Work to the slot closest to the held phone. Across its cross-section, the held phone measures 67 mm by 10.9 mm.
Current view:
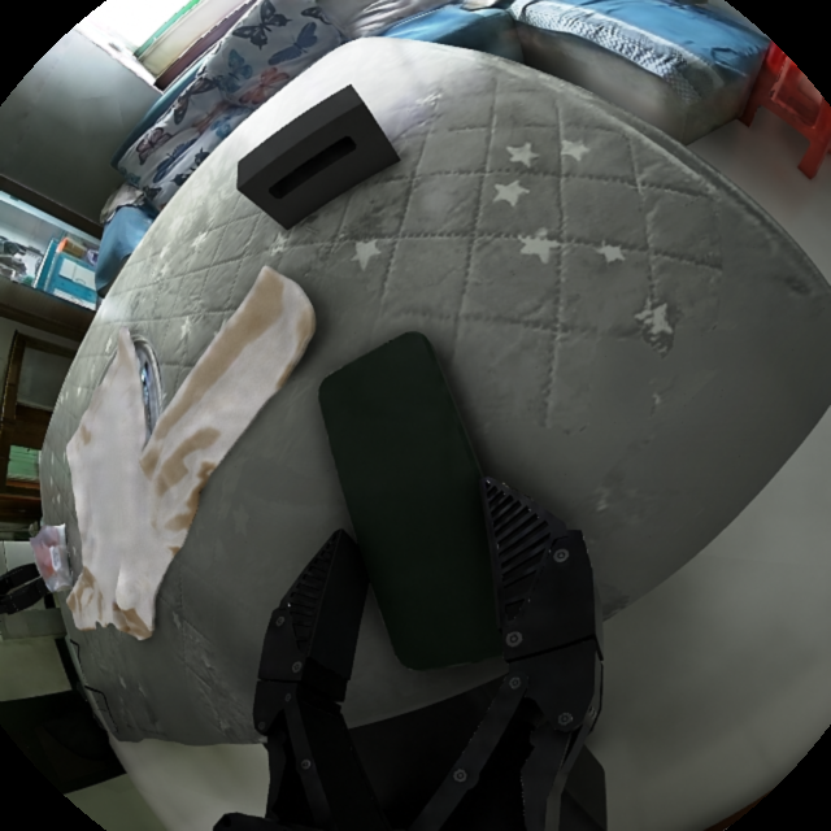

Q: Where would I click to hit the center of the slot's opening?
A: (311, 167)

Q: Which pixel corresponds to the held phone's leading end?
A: (367, 356)

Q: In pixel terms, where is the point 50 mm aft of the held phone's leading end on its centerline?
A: (395, 445)

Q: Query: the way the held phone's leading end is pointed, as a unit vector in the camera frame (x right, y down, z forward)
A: [-0.31, -0.90, 0.31]

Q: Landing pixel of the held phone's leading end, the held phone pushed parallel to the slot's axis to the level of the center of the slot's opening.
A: (320, 194)

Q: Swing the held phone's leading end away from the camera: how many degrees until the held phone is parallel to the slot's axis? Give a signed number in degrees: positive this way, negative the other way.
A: -2

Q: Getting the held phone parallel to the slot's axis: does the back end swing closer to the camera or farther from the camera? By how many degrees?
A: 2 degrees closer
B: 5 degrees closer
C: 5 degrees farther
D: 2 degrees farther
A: D

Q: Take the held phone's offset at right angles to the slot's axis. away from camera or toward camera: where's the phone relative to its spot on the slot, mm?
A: away from camera, 26.1 mm

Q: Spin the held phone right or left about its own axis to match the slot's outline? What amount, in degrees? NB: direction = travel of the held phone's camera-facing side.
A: 0 degrees
